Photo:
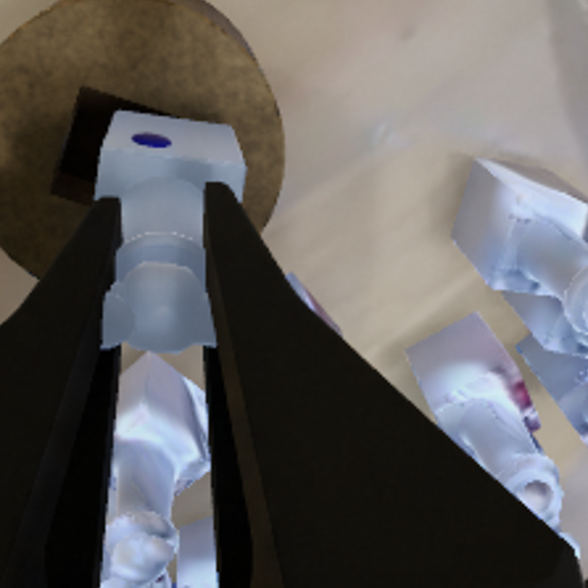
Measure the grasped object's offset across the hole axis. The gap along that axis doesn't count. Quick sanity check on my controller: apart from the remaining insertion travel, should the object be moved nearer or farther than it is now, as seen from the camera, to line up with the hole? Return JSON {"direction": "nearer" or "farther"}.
{"direction": "nearer"}
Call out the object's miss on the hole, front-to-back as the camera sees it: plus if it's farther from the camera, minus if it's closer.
+1.1 mm
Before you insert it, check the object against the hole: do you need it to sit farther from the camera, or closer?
Closer
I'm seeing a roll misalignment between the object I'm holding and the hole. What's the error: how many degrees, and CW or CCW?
10° CCW
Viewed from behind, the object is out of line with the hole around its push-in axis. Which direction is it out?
Counterclockwise
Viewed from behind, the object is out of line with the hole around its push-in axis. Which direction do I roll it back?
Clockwise
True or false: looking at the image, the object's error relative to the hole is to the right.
True
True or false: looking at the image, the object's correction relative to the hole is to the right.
False
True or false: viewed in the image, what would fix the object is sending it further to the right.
False
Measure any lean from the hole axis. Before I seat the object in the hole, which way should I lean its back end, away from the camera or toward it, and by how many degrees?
Away from the camera, by 3 degrees.
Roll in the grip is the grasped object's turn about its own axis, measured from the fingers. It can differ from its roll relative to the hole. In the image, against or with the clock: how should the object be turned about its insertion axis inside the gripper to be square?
against the clock
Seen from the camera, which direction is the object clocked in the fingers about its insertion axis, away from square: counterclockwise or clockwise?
clockwise
